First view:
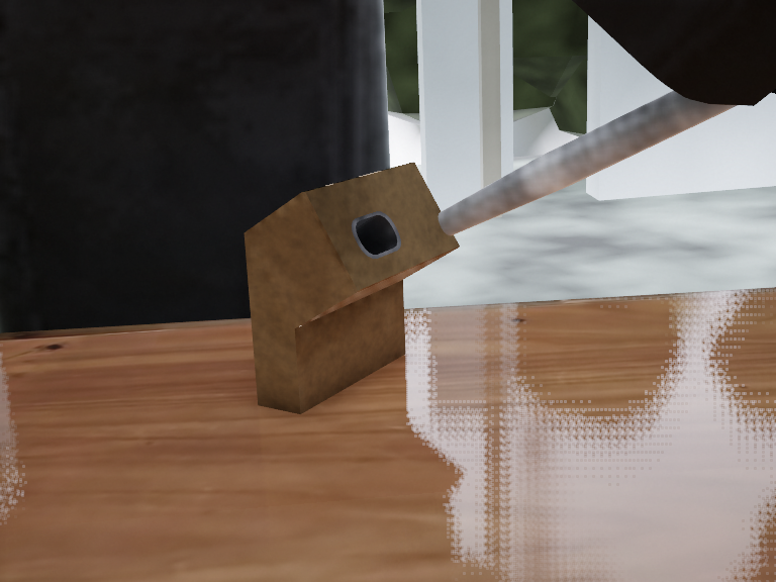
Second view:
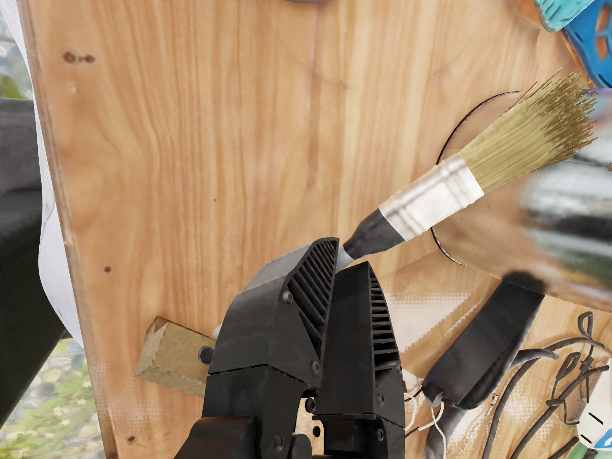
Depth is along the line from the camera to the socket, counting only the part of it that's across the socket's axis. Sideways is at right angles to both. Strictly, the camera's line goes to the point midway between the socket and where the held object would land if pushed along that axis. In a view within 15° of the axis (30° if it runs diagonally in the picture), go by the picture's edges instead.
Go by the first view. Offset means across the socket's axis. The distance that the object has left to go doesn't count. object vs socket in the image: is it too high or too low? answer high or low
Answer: low
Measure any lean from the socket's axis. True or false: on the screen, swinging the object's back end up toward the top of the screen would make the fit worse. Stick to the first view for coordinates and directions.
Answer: False
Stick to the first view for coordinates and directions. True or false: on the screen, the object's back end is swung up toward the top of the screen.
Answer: False
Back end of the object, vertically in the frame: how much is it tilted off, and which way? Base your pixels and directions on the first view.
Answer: 4°, down
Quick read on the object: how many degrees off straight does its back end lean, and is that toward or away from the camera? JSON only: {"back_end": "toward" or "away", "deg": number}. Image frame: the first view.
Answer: {"back_end": "toward", "deg": 5}
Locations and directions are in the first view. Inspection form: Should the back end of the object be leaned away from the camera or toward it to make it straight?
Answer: The back end should be leaned 5° away from the camera.
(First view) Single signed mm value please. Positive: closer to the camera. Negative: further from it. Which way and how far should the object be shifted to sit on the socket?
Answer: 5.1
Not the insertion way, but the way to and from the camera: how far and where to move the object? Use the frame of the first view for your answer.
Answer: 5.1 mm closer to the camera
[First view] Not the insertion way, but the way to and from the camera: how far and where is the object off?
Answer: 5.1 mm too far from the camera
